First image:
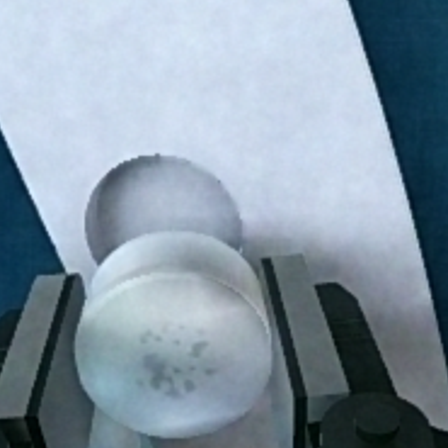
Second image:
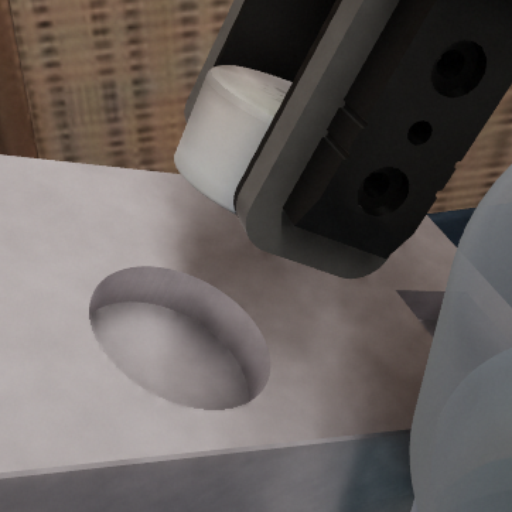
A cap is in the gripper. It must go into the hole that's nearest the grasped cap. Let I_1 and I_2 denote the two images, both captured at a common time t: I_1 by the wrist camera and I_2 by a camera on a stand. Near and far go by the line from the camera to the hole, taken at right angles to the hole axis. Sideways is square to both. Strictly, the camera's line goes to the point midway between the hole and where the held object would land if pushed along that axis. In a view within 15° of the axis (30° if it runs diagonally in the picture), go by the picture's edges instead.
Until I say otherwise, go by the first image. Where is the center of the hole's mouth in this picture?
(162, 233)
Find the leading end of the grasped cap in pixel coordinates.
(175, 313)
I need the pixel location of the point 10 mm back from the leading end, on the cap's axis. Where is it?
(174, 344)
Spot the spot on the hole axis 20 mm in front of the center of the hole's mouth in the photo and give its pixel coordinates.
(138, 276)
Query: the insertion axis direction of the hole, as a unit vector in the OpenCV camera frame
[0.17, -0.47, 0.86]
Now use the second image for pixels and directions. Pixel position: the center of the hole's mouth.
(182, 332)
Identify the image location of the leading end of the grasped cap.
(262, 191)
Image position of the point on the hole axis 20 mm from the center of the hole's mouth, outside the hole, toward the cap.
(231, 241)
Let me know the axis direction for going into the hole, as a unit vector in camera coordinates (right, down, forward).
[-0.37, 0.75, 0.55]
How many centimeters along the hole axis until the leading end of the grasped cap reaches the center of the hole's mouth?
2.57 cm
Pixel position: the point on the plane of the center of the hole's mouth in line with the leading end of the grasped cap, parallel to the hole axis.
(199, 307)
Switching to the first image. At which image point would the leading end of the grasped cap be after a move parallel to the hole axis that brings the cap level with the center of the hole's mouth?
(199, 252)
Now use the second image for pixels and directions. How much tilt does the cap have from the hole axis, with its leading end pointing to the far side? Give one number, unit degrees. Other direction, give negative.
-9
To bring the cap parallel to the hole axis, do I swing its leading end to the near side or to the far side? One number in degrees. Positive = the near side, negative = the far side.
-9
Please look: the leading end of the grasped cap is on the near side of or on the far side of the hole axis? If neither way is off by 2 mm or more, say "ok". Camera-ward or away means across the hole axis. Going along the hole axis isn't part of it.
Far side
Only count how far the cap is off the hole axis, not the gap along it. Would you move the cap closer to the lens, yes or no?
Yes
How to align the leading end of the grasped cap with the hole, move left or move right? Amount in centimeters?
Left, 0.06 cm
